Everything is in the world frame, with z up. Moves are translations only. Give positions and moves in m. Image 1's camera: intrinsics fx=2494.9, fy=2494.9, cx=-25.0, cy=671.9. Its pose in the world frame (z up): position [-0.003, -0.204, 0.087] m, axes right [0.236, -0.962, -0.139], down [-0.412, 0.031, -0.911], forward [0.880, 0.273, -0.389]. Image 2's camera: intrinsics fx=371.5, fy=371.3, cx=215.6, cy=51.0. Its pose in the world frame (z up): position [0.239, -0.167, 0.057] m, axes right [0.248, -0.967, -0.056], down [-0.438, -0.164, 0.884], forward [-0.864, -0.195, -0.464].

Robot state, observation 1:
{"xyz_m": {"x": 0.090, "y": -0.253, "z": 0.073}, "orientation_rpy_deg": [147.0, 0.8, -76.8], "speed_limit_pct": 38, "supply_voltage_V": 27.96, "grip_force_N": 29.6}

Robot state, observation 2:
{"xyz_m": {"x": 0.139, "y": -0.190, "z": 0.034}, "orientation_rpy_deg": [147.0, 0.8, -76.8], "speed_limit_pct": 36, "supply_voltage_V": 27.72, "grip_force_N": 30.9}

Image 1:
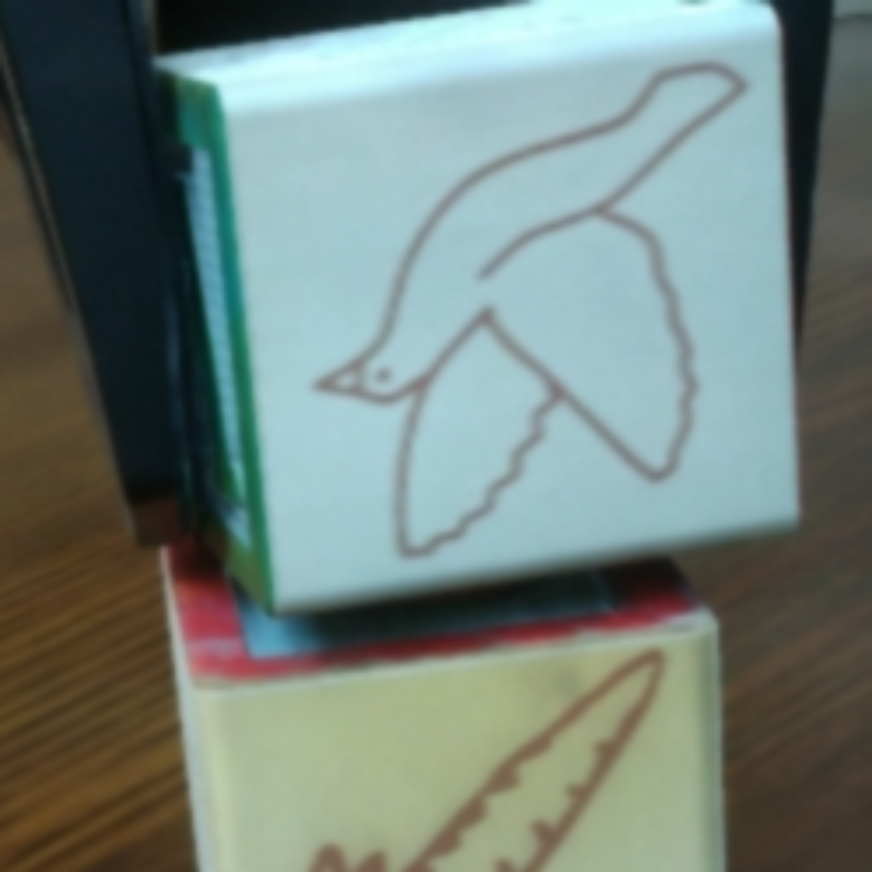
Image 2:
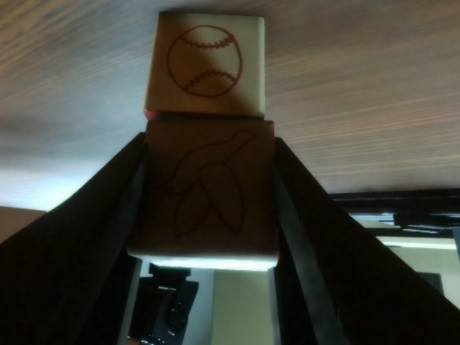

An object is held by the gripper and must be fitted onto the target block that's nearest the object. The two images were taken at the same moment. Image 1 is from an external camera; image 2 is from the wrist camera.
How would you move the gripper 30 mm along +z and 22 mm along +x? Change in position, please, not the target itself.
{"x": 0.022, "y": 0.000, "z": 0.030}
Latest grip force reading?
30.9 N
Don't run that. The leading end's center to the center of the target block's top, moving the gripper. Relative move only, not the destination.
{"x": -0.001, "y": 0.003, "z": -0.002}
